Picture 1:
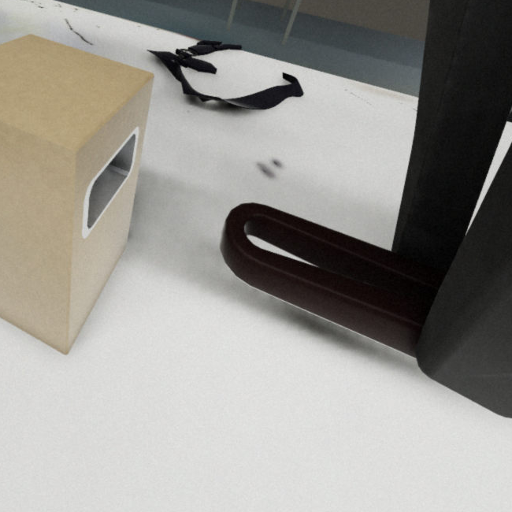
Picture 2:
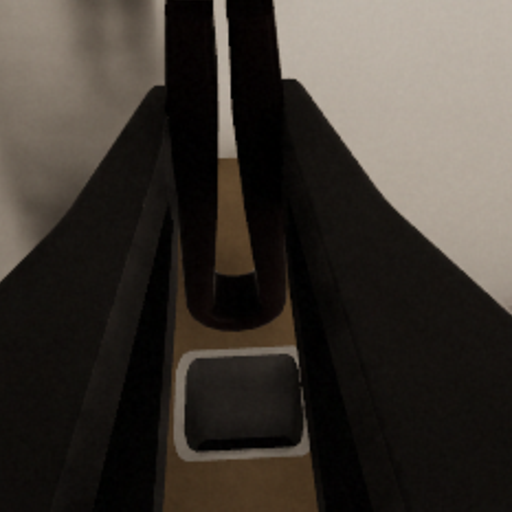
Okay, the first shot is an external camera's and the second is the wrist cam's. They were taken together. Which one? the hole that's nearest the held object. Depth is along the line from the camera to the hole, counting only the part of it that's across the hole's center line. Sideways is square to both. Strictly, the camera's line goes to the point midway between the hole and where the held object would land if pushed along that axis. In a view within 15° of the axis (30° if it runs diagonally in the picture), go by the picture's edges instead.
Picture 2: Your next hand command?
It's lined up and straight, so slide it straight in.
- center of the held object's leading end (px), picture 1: [222, 228]
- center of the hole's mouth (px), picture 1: [113, 177]
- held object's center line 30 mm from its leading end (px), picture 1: [364, 285]
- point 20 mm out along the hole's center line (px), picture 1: [191, 210]
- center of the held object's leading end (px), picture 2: [237, 309]
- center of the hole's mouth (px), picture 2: [243, 400]
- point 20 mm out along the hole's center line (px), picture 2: [240, 345]
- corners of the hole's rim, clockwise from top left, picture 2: [186, 358], [297, 353], [305, 446], [183, 452]
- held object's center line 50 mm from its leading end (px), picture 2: [226, 117]
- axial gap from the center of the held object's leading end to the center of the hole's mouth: 27.7 mm
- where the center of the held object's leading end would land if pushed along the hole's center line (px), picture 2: [241, 388]
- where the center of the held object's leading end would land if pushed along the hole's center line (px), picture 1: [113, 182]
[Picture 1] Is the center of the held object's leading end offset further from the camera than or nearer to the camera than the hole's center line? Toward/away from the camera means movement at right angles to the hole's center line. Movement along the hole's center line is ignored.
further
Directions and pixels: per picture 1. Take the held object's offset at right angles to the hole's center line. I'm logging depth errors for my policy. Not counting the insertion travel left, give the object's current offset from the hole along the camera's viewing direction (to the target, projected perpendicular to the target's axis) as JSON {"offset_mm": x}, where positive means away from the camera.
{"offset_mm": 1.7}
